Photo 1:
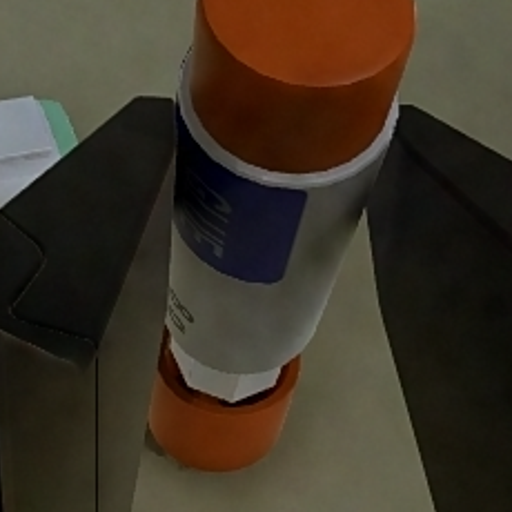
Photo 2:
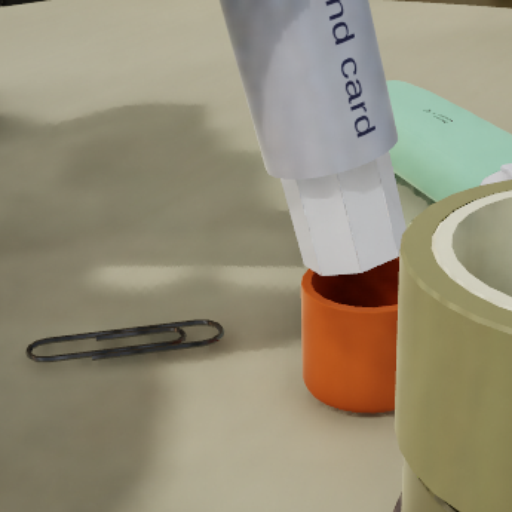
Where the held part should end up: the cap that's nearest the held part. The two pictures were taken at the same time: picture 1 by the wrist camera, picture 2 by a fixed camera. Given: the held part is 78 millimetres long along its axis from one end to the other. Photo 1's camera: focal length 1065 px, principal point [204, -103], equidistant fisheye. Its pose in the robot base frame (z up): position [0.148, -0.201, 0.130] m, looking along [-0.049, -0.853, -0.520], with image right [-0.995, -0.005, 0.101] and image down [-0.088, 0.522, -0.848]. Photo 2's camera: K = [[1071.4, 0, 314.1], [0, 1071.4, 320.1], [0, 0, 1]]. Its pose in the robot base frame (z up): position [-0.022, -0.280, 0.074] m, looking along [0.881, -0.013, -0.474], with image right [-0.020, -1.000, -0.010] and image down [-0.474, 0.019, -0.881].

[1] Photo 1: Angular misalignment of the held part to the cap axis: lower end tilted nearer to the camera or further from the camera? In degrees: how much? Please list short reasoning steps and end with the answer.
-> Lower end at [230, 347]
50 mm back along its center line: [271, 171]
If it were straight, that would be at [283, 89]
The difference has a component of 73.9 px nearer to the camera
At about 6.42 px/mm, that's 73.9 / 6.42 = 11.5 mm
Its top leans asin(11.5 / 50) = 13° that way, so its lower end points further from the camera
Answer: 13° further

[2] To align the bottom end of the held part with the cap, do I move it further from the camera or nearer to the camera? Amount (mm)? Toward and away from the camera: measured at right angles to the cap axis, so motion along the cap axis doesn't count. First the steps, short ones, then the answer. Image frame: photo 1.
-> Photo 1: lower end at [230, 347], cap at [228, 355]
Photo 2: lower end at [356, 251], cap at [368, 280]
Let g be the gap along the axis, d the offset away from photo 1's camera, and s the offset to the right in photo 1
s ≈ 0.0 mm
In photo 1 it looks 1.2 mm out along the axis: 0.57 g + 0.82 d = 1.2
In photo 2 it looks 4.6 mm out along the axis: 0.9 g - 0.05 d - 0.44 s = 4.6
Solving: g = 5.0 mm, d = -2.0 mm
Answer: 2.0 mm further
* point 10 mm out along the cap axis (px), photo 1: [236, 316]
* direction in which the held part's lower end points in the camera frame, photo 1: [-0.06, 0.71, 0.70]
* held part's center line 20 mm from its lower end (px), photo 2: [326, 131]
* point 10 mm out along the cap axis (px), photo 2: [368, 222]
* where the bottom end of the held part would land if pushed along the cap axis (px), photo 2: [355, 280]
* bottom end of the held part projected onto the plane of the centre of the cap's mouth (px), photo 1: [226, 365]
